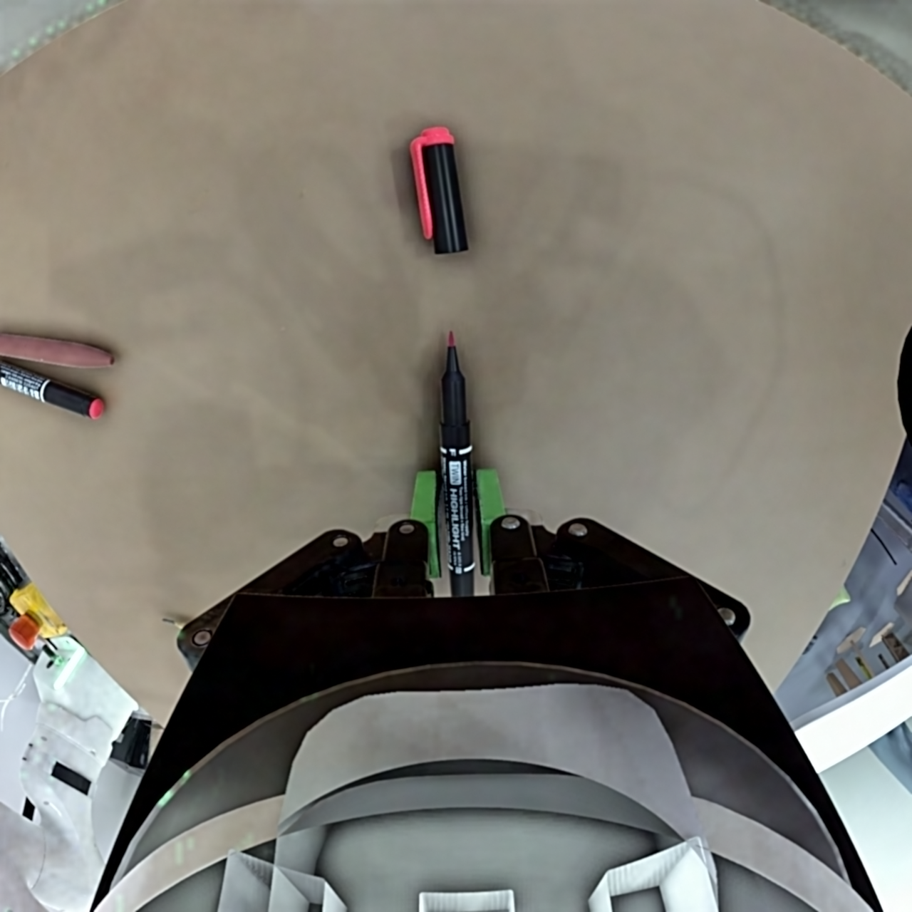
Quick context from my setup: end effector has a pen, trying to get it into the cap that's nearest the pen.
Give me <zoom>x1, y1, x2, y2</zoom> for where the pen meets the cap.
<zoom>320, 210, 570, 460</zoom>
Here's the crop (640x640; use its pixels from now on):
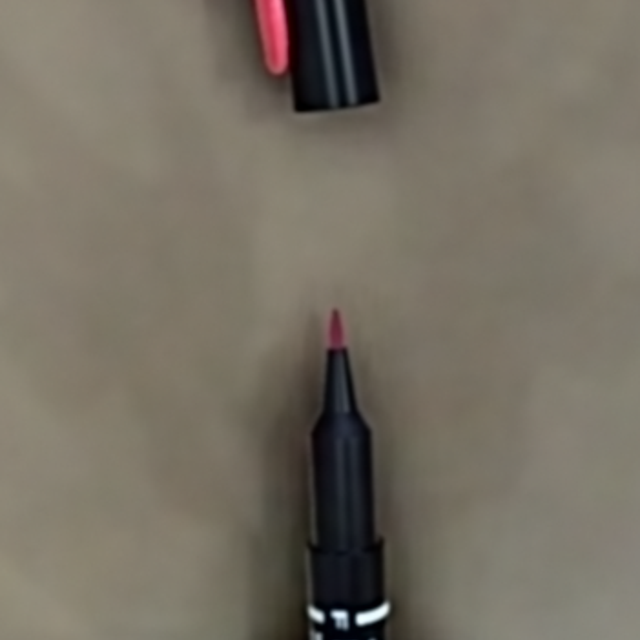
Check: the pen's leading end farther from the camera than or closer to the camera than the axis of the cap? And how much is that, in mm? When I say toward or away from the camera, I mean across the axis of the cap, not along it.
Unclear from this view: probably between 1.0 mm closer and 14.0 mm farther. I'd look again from closer, or from another side.
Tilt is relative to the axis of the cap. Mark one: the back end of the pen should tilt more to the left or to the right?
right
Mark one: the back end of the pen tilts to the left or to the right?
left
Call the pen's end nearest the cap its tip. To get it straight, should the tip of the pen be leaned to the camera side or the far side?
Lean it 7° to the camera side.
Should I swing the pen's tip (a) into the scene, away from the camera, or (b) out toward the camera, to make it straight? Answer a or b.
b
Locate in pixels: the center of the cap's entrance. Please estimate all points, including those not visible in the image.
(337, 107)
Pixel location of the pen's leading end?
(335, 308)
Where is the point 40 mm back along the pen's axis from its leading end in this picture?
(348, 599)
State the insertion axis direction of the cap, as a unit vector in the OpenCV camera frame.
[-0.13, -0.86, -0.50]
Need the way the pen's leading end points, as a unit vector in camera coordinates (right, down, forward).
[-0.04, -0.92, -0.38]
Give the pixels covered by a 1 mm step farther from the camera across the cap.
0.5
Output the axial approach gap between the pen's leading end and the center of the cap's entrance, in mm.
25.9 mm
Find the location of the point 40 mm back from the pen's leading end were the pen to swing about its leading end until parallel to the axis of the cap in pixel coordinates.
(372, 582)
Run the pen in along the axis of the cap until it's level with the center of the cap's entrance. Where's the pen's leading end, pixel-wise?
(306, 110)
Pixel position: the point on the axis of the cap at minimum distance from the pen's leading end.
(364, 308)
